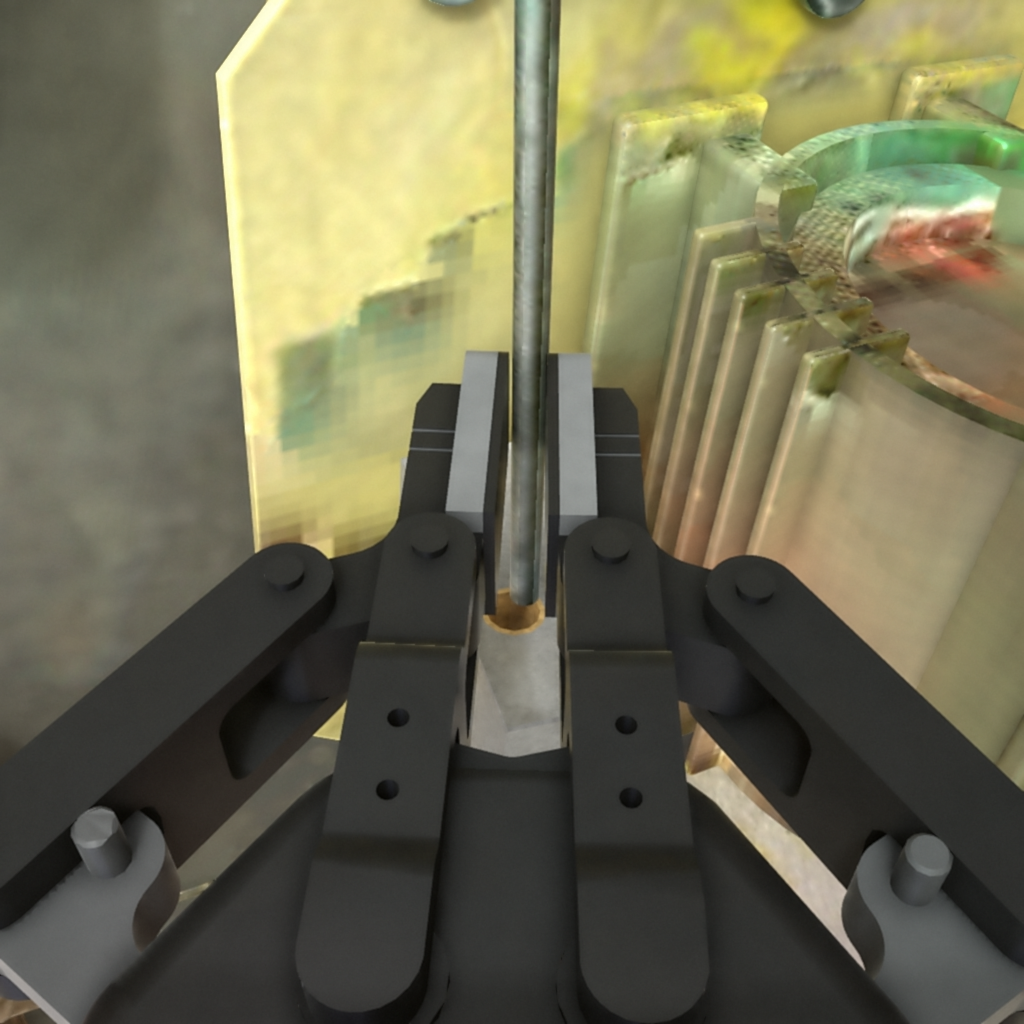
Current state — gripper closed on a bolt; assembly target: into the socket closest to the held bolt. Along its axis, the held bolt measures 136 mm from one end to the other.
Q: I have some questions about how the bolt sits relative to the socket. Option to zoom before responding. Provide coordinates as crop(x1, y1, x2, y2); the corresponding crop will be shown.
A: crop(440, 470, 640, 670)
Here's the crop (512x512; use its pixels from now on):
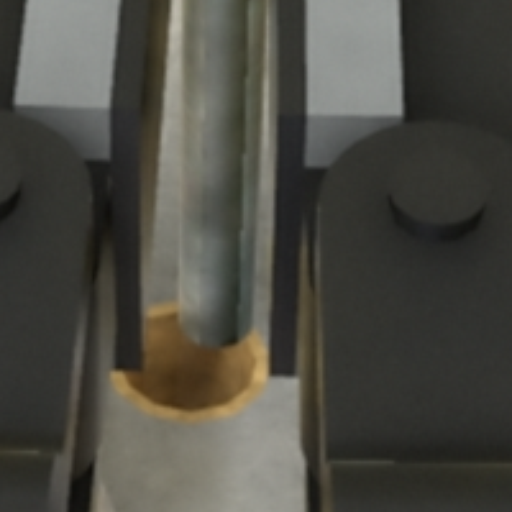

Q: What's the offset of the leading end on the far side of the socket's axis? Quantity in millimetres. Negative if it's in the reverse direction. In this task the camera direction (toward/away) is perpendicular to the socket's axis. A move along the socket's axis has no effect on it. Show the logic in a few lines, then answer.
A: Leading end at (216, 318), socket at (187, 360)
Gap along the axis ≈ 3.0 mm
Pushed straight in, it lands at (213, 346)
Its miss has a component of 16.9 px away from the camera
Scale that way ≈ 9.58 px/mm
Offset = 16.9 / 9.58 = 1.8 mm
Answer: +1.8

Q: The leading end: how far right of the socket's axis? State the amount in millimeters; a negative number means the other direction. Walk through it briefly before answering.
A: Leading end at (216, 318), socket at (187, 360)
Gap along the axis ≈ 3.0 mm
Pushed straight in, it lands at (213, 346)
Its miss has a component of 24.2 px right
Scale that way ≈ 13.2 px/mm
Offset = 24.2 / 13.2 = 1.8 mm
Answer: +1.8

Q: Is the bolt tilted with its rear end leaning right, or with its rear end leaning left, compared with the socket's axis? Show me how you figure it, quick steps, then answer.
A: Leading end at (216, 318)
30 mm back along its center line: (222, 44)
If it were straight, that would be at (253, 15)
The difference has a component of 26.9 px left
At about 14.6 px/mm, that's 26.9 / 14.6 = 1.8 mm
Its rear end leans asin(1.8 / 30) = 3° that way, so its leading end points right
Answer: left

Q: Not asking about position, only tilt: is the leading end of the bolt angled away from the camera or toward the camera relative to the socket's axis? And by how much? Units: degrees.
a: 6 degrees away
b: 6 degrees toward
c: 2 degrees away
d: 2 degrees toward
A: a

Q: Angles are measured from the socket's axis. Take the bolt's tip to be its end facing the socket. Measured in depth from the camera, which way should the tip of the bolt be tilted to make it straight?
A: Toward the camera
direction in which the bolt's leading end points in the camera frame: [-0.01, 0.67, 0.74]
